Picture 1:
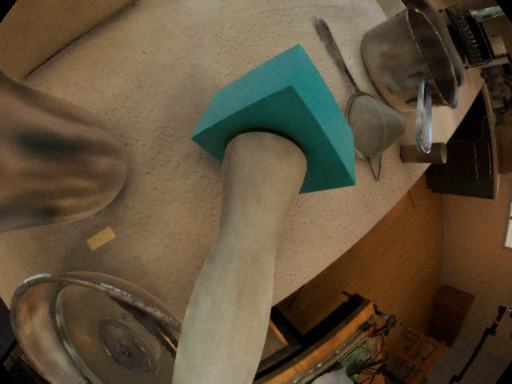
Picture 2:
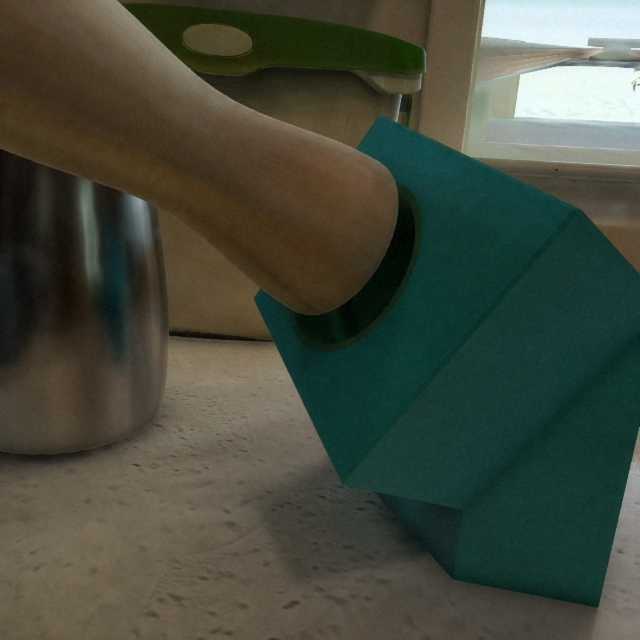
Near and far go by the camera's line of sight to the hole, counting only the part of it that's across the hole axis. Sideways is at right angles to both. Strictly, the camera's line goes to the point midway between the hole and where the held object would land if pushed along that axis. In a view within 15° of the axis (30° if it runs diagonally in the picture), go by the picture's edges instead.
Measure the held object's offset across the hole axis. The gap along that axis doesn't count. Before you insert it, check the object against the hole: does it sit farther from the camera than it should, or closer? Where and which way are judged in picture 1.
Closer
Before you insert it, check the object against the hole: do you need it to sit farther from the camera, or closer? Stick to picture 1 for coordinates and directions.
Farther
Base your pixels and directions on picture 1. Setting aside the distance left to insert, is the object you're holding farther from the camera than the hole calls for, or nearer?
Nearer
